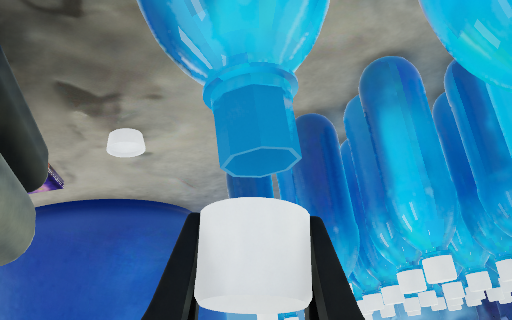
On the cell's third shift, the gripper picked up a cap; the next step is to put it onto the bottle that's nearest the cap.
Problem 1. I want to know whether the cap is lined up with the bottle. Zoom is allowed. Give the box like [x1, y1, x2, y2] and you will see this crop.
[110, 70, 360, 320]
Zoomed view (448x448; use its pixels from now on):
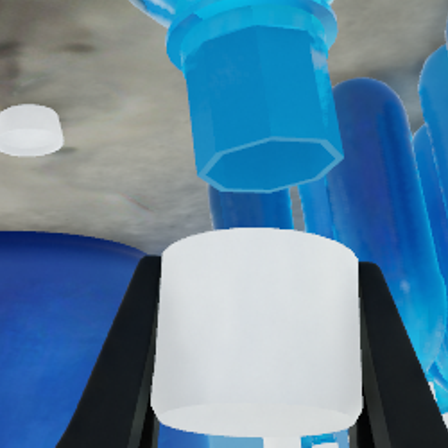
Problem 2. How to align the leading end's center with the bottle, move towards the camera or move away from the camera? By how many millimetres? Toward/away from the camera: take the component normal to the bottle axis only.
Away, 7 mm
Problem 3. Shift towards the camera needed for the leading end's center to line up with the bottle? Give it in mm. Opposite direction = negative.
-7
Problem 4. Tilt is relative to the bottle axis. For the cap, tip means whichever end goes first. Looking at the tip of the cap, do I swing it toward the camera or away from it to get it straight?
Toward
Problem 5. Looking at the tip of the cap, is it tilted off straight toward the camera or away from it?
Away
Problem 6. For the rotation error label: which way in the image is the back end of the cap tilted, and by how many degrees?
Left, 8.3°
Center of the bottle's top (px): (271, 166)
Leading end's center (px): (259, 264)
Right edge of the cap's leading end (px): (358, 263)
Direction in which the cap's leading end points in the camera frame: [0.02, -0.90, 0.44]
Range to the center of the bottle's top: 15.1 cm
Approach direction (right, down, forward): [-0.13, -0.92, 0.38]
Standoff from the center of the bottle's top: 19 mm
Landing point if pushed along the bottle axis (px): (244, 154)
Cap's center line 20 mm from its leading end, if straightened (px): (277, 394)
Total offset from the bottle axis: 8 mm
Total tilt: 9.3°
